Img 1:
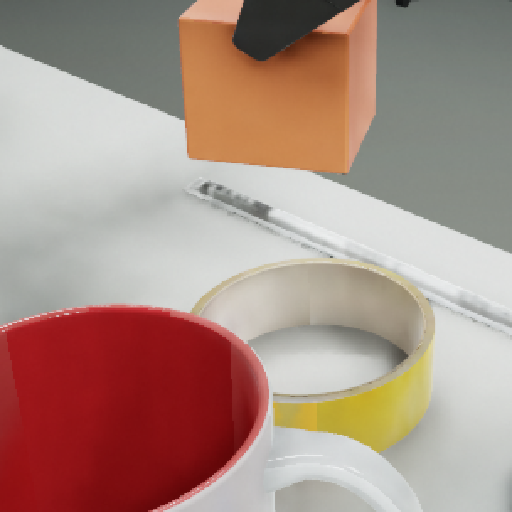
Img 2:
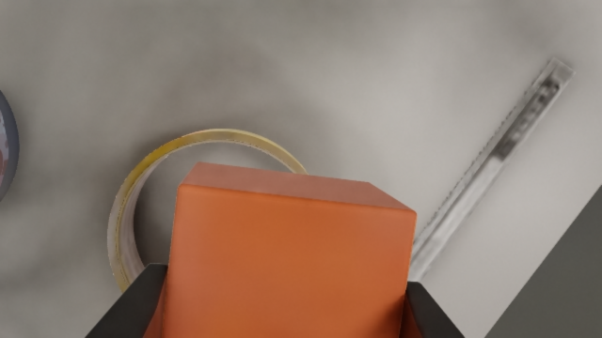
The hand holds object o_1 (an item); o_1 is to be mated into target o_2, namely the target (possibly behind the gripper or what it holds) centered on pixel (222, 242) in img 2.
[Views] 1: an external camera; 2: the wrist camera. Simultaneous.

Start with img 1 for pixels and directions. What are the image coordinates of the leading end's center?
(286, 136)
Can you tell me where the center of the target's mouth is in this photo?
(311, 324)
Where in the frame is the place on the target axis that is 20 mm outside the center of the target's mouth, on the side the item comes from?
(311, 276)
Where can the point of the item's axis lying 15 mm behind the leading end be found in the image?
(285, 95)
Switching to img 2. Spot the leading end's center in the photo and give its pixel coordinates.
(273, 261)
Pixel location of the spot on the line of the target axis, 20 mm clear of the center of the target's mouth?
(219, 254)
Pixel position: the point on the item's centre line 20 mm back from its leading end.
(277, 281)
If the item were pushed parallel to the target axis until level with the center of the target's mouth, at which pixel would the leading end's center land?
(267, 217)
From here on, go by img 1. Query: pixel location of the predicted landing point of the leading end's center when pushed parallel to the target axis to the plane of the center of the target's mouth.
(290, 295)
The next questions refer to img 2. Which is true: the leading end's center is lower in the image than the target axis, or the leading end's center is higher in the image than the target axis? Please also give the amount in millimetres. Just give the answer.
Higher, 10 mm
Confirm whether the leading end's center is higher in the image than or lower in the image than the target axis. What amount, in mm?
Higher, 10 mm
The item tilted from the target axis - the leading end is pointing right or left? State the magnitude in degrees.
Left, 1°
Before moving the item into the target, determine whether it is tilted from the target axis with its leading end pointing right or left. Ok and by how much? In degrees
Left, 1°
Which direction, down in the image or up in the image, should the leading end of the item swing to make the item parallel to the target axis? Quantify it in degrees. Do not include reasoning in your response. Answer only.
0°
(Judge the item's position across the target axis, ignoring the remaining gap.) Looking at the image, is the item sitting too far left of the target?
No
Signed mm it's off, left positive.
-18 mm
